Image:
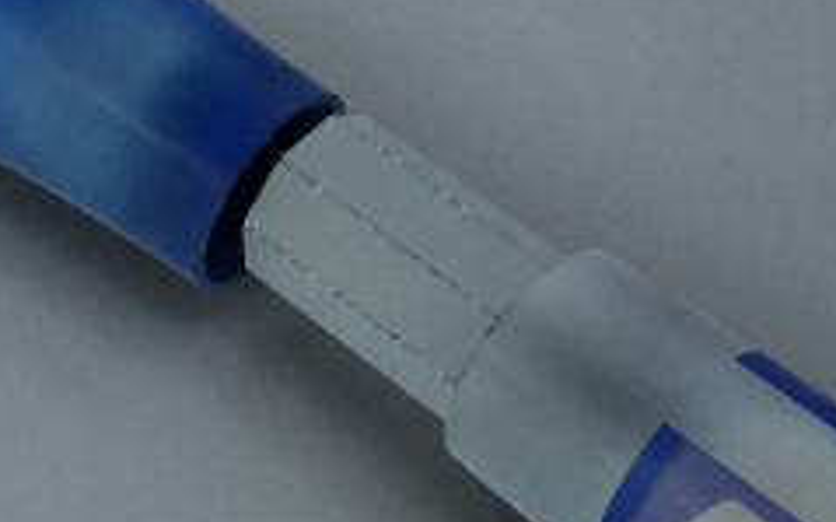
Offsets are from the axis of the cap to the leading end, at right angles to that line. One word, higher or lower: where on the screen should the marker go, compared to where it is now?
lower

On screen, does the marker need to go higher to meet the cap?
No

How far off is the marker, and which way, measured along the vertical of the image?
1.4 mm toward the top

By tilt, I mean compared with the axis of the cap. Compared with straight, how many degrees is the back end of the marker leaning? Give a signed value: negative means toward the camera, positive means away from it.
-6°

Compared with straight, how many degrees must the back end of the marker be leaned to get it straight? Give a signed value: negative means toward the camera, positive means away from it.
+6°

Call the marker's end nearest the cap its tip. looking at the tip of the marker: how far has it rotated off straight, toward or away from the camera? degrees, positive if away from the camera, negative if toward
+6°

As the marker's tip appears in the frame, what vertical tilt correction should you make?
Tip tilted down

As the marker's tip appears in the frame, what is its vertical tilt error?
Tip tilted up

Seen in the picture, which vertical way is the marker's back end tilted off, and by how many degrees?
Down, 2°
